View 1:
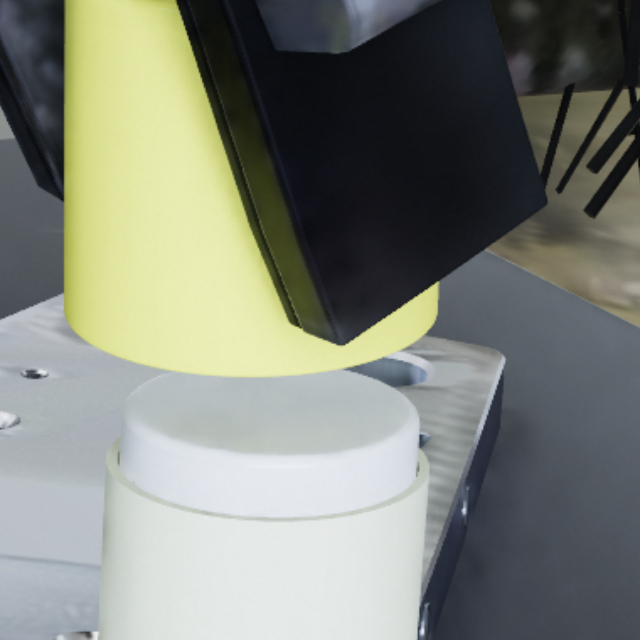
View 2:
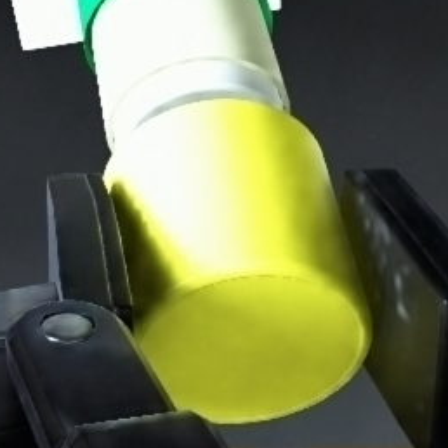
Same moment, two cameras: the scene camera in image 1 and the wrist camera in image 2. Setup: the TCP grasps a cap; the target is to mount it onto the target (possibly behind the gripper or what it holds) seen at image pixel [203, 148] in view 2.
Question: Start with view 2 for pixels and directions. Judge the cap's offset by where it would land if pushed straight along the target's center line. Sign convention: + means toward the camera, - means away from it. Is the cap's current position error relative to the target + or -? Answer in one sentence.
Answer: The error is +.
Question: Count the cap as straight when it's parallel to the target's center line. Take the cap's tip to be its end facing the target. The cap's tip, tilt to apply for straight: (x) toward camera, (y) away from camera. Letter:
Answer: x
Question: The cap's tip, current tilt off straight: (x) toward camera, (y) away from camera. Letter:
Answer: y
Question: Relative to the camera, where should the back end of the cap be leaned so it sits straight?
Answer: Away from the camera
